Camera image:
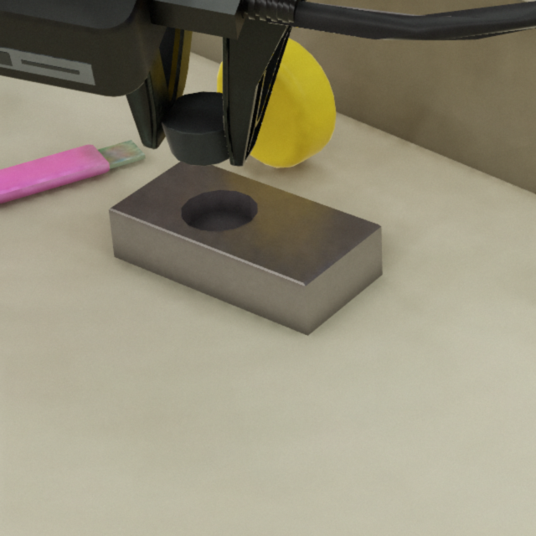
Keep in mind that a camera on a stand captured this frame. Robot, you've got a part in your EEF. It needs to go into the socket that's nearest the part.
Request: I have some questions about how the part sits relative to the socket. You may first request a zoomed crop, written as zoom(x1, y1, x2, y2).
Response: zoom(130, 70, 330, 270)
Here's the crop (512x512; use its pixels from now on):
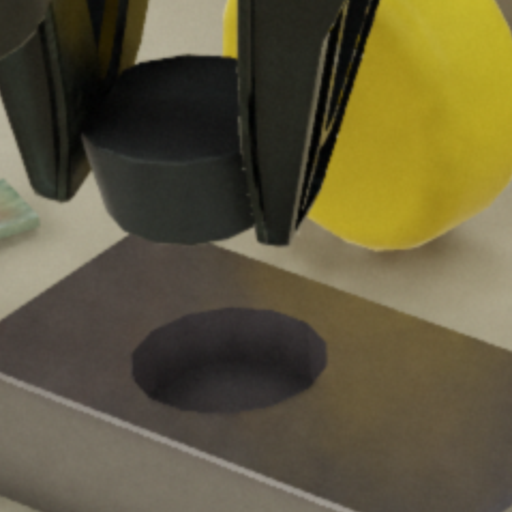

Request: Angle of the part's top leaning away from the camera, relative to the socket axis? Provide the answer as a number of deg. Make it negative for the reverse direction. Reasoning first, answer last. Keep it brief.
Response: Lower end at [193, 204]
10 mm back along its center line: [185, 122]
If it were straight, that would be at [186, 121]
The difference has a component of 0.9 px nearer to the camera
At about 4.63 px/mm, that's 0.9 / 4.63 = 0.2 mm
Its top leans asin(0.2 / 10) = 1° that way, so its lower end points further from the camera
So: -1

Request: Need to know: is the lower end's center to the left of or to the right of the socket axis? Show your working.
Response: Lower end at [193, 204], socket at [228, 359]
Gap along the axis ≈ 22.2 mm
Pushed straight in, it lands at [208, 381]
Its miss has a component of 22.4 px to the left
Scale that way ≈ 9.14 px/mm
Offset = 22.4 / 9.14 = 2.5 mm
So: Left

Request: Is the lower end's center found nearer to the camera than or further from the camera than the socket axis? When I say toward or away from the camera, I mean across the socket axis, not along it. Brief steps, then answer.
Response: Lower end at [193, 204], socket at [228, 359]
Gap along the axis ≈ 22.2 mm
Pushed straight in, it lands at [208, 381]
Its miss has a component of 19.8 px nearer to the camera
Scale that way ≈ 4.86 px/mm
Offset = 19.8 / 4.86 = 4.1 mm
So: Nearer

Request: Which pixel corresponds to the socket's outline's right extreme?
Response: [328, 351]

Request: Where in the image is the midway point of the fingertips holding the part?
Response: [184, 183]

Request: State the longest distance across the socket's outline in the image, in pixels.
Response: 197 px

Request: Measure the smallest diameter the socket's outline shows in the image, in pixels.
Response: 104 px

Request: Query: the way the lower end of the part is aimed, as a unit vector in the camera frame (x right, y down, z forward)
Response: [0.06, 0.82, 0.57]

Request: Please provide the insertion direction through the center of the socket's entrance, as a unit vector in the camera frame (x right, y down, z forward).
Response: [0.05, 0.83, 0.56]
